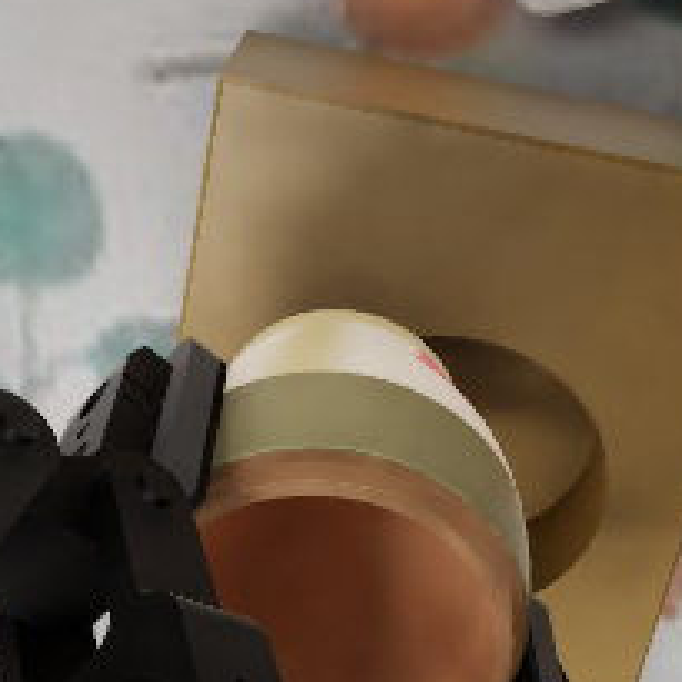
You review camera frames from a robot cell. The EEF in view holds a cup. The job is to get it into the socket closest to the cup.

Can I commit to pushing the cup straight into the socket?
Not yet. Tilt the cup's rear end 3 deg to the left and 2 deg nearer to the camera, pivoting on its leading end. Shift the cup 19.7 mm to the right and 13.5 mm further from the camera. Then guide it straight in.

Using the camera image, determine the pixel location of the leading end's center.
(338, 412)

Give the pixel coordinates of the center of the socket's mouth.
(446, 479)

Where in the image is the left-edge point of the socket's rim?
(288, 457)

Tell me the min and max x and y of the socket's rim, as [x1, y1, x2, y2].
[289, 336, 608, 612]

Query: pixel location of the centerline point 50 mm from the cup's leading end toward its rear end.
(322, 613)

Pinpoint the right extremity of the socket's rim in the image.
(606, 501)

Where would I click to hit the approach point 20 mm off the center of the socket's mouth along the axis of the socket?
(442, 547)

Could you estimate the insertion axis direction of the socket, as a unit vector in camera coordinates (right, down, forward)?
[0.12, -0.34, 0.93]

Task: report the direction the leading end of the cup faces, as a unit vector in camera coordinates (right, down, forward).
[0.07, -0.38, 0.92]

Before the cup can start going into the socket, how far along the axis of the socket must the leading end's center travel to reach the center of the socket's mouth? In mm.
5.2 mm

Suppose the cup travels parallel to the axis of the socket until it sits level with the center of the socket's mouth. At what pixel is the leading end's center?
(341, 397)
